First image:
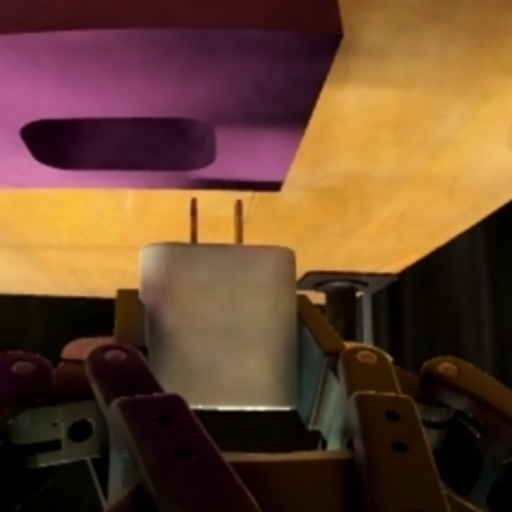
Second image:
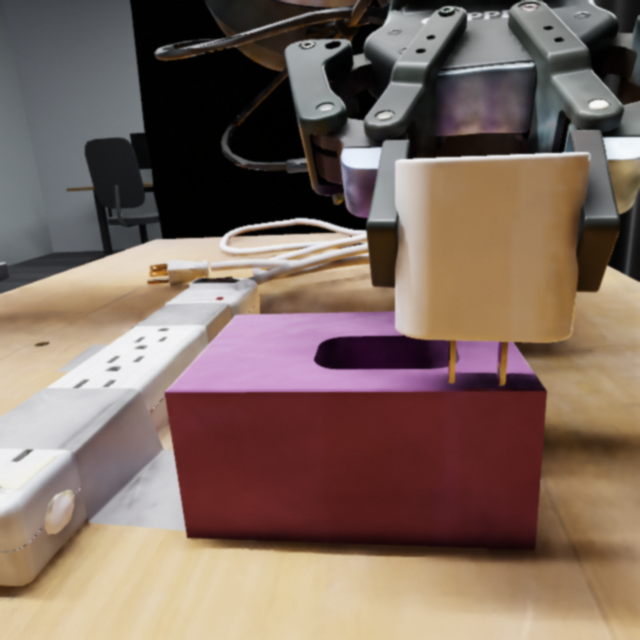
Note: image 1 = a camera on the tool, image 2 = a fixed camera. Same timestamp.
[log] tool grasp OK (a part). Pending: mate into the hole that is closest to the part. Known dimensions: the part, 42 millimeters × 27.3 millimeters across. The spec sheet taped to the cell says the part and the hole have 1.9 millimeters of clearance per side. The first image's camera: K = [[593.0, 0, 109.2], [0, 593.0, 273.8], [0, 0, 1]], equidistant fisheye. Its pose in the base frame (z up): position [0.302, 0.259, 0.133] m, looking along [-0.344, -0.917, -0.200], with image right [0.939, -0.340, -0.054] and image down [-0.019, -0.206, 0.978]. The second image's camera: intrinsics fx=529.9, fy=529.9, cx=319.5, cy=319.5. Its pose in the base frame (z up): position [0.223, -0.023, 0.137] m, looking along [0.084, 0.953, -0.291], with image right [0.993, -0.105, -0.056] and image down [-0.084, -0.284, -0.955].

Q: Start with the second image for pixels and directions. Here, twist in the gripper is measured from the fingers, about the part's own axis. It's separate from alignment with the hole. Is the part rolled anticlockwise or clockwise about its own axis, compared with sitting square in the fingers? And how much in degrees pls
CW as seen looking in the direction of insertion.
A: 3 degrees anticlockwise

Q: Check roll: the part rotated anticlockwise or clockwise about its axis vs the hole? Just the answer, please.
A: Clockwise

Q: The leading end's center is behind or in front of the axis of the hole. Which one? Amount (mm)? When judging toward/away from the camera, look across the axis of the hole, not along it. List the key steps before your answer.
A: The second image: leading end at (475, 382), hole at (385, 351)
The first image: leading end at (215, 199), hole at (120, 146)
Let g be the gap along the axis, d the offset away from the second image's camera, and s the offset to the right in the second image
s ≈ 26.0 mm
In the second image it looks -8.6 mm out along the axis: 0.94 g + 0.35 d - 0.03 s = -8.6
In the first image it looks 13.2 mm out along the axis: 0.91 g - 0.4 d - 0.02 s = 13.2
Solving: g = 2.4 mm, d = -28.8 mm
Answer: 28.8 mm in front

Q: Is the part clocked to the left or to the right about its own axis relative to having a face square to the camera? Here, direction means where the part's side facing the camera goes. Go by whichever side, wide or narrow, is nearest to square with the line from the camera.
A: Right

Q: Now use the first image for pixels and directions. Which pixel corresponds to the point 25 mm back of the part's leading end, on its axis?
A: (216, 287)

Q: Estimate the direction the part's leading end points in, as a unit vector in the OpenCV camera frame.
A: [0.04, -0.98, 0.20]

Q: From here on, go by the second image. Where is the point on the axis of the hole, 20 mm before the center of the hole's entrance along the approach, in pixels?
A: (384, 291)

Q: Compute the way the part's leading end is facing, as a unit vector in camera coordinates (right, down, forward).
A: [0.04, 0.96, 0.29]

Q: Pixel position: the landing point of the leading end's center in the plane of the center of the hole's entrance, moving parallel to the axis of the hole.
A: (475, 390)

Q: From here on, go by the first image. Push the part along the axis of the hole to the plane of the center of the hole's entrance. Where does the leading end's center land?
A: (215, 192)

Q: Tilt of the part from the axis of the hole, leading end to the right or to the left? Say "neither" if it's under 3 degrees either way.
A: neither
